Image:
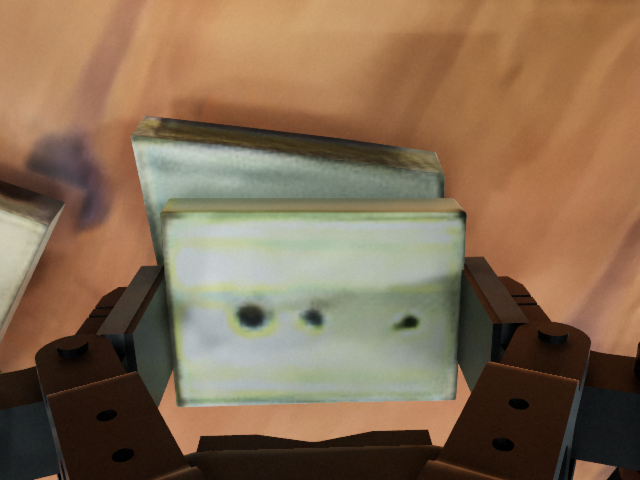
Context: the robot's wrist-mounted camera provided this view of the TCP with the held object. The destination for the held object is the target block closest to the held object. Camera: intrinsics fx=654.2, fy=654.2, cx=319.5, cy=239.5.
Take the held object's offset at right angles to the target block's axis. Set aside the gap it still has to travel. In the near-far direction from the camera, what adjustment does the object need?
Move it nearer the camera.

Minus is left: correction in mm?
-3 mm

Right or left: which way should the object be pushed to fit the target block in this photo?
It should be pushed to the left.

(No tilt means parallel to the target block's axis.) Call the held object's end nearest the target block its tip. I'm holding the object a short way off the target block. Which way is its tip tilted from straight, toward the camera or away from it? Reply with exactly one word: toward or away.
away

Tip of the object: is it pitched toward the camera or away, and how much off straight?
Away, 4°
